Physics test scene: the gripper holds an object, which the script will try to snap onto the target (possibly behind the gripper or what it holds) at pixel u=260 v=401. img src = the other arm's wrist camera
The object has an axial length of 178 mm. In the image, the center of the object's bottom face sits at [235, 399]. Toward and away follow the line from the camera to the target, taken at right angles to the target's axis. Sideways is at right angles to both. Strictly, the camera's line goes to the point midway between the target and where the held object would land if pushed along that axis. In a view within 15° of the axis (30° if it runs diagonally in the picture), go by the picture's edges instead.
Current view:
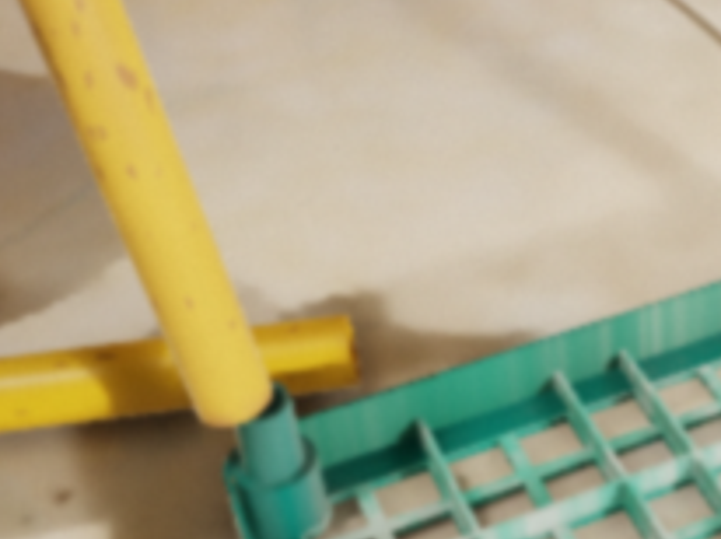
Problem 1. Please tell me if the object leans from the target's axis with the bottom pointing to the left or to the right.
Right

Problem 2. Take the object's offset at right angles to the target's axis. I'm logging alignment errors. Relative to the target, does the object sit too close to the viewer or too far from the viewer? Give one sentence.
It sits too close to the viewer.

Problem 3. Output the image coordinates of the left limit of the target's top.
[230, 408]

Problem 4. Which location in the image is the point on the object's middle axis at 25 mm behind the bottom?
[205, 327]

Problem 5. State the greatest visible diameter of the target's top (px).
61 px

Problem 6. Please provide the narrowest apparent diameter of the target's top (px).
38 px

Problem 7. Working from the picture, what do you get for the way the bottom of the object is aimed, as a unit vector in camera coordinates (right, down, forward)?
[0.14, 0.81, 0.57]

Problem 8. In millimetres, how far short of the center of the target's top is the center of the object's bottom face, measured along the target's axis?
5.9 mm

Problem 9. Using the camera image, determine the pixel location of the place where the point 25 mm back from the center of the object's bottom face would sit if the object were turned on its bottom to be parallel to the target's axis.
[217, 325]

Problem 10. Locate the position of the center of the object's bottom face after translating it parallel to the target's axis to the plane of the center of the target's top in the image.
[239, 416]
